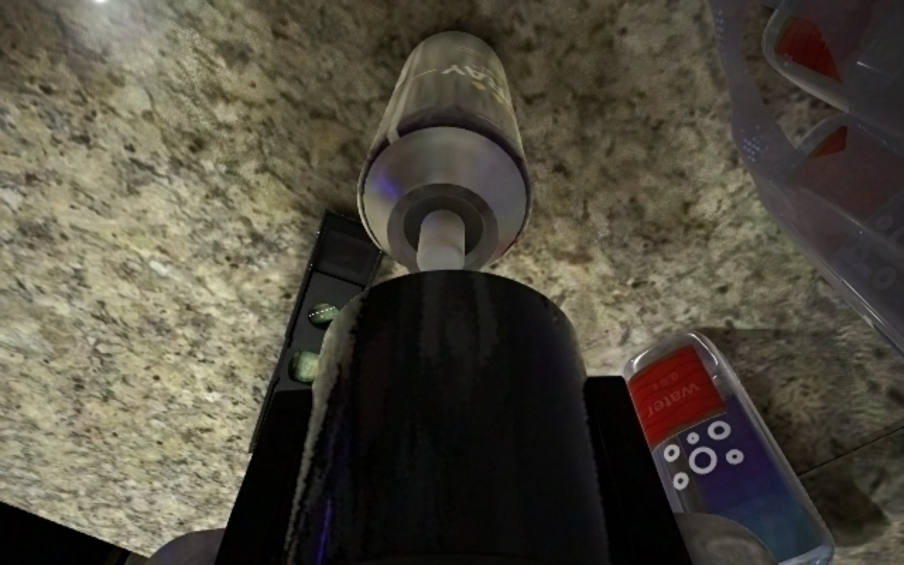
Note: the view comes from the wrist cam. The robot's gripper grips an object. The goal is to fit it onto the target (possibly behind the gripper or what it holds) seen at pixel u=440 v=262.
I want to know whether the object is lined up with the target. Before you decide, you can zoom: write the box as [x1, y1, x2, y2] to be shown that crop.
[230, 75, 720, 565]
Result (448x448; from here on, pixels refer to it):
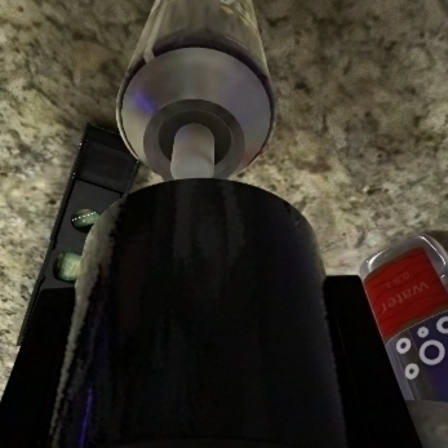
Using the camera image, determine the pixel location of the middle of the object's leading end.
(201, 267)
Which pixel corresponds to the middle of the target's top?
(192, 171)
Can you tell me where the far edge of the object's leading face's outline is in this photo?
(198, 333)
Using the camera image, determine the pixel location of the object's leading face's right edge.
(318, 270)
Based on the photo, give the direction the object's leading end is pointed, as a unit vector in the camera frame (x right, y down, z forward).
[0.00, -0.65, 0.76]
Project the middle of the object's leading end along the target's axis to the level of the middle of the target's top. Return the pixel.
(203, 186)
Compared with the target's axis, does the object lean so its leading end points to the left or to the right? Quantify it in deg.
1° left
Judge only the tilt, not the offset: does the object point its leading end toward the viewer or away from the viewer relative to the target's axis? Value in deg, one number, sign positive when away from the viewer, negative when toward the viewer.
-6
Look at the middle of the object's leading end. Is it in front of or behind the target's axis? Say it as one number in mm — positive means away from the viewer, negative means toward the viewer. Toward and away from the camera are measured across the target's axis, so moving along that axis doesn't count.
4.8
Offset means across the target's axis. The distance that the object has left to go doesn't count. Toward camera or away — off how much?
4.8 mm away from the camera.
